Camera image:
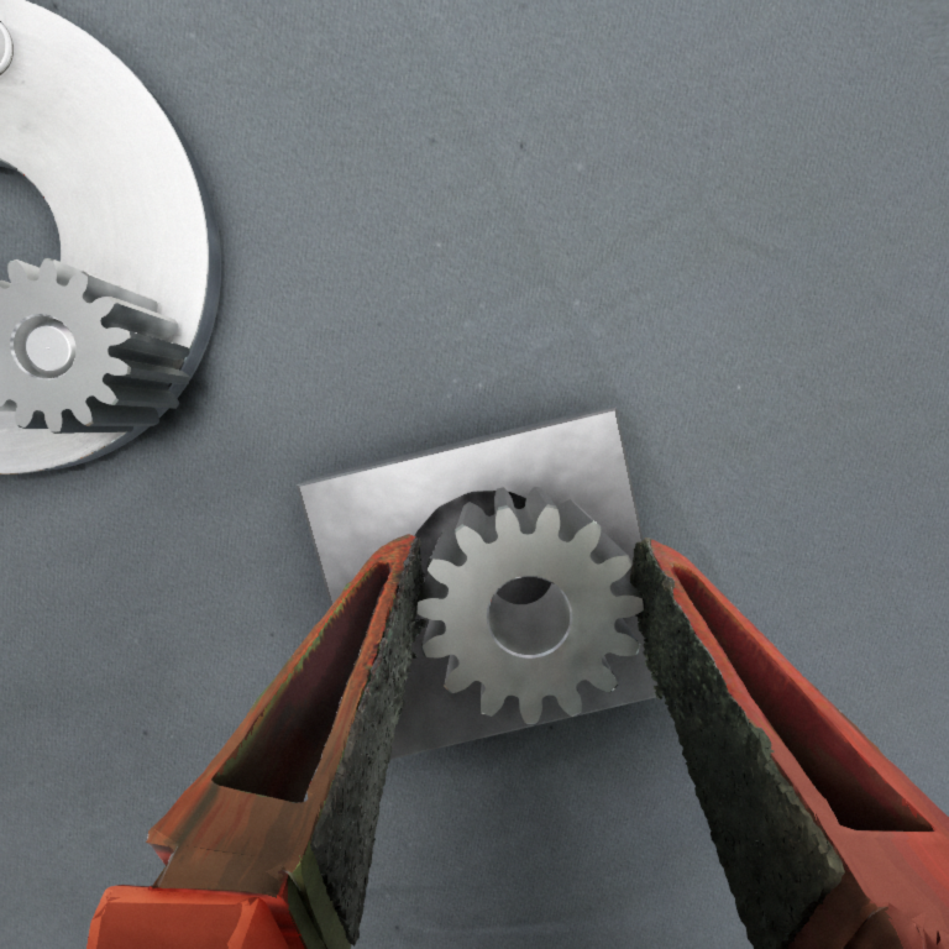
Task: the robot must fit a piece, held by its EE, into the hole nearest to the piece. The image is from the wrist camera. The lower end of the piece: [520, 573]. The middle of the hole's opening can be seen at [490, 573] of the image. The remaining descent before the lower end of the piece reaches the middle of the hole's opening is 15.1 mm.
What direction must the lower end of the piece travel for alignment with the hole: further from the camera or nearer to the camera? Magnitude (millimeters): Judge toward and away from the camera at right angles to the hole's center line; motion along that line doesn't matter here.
3.4 mm further

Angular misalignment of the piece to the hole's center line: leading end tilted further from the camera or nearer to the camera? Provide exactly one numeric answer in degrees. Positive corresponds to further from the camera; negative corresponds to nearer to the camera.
0.8

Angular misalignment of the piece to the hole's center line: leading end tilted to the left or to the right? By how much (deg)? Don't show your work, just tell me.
2.9° right

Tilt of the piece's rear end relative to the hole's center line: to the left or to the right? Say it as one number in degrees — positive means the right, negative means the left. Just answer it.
-2.9

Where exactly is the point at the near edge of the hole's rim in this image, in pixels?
[469, 492]

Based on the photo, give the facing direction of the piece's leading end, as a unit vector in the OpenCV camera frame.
[0.04, -0.11, 0.99]

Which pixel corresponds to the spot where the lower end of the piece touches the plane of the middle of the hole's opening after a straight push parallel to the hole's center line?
[514, 555]
